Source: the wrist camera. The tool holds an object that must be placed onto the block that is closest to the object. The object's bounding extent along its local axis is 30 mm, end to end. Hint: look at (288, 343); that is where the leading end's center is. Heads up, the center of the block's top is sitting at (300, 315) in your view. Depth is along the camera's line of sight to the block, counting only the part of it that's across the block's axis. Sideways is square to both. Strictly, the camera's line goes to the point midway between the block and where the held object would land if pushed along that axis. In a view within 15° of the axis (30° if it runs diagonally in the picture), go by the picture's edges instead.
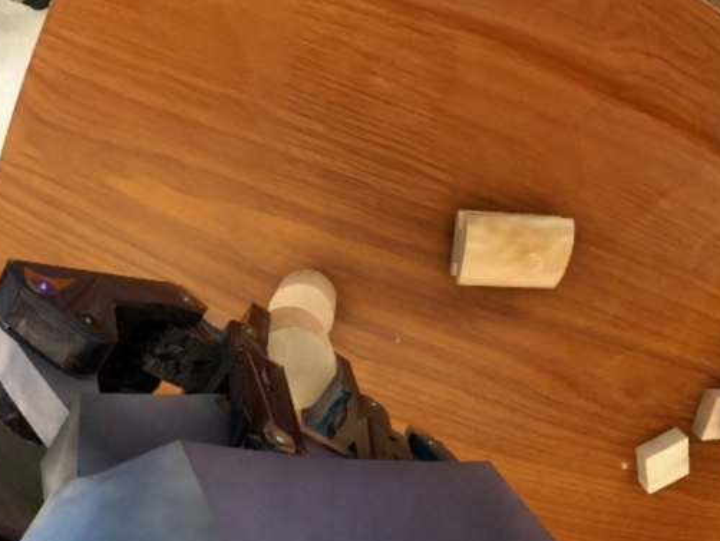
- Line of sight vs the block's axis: 18 degrees
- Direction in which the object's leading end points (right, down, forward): [-0.04, 0.01, 1.00]
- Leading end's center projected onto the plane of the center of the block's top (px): (299, 315)
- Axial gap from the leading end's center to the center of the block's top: 35.6 mm
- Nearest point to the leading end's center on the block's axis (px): (289, 343)
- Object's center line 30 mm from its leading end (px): (290, 371)
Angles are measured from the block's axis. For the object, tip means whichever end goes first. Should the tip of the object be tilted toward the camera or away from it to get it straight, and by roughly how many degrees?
Toward the camera, 6°
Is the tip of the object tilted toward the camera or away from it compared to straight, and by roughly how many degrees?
Away from the camera, 6°
